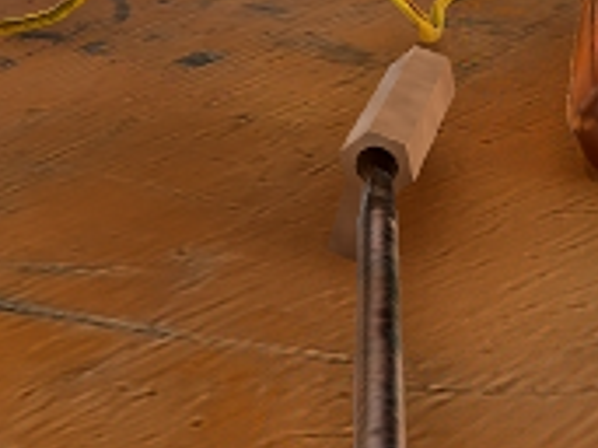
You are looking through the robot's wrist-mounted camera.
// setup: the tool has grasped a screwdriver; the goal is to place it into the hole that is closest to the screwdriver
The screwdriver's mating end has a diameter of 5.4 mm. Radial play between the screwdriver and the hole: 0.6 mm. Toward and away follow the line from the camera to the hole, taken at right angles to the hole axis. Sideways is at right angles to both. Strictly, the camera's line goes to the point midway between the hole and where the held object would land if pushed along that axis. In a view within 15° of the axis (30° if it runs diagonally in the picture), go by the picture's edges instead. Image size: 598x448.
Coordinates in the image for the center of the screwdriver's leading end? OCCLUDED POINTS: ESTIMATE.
(377, 170)

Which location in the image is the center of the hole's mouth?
(376, 166)

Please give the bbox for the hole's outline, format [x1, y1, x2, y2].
[355, 146, 398, 186]

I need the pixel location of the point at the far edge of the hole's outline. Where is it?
(367, 183)

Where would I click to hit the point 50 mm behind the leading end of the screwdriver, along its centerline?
(380, 348)

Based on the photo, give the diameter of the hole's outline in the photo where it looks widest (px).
44 px

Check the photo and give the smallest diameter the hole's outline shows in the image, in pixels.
39 px

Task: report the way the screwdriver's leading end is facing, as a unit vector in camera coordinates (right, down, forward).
[0.02, -0.38, 0.92]

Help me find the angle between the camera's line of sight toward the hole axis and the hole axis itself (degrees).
27.5°

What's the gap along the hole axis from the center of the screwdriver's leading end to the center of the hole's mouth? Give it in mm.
1 mm

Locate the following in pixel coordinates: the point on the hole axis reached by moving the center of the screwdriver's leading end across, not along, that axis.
(375, 169)

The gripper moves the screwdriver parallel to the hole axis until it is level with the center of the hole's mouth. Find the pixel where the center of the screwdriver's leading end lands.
(378, 167)

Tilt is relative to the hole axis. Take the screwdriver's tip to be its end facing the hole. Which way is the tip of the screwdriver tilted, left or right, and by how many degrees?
Left, 11.0 degrees

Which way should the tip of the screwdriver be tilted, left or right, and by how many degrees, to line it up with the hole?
Right, 11.0 degrees

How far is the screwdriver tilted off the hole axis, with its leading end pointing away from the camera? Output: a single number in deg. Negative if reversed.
6.4

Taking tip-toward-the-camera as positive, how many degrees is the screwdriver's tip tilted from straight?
-6.4 degrees
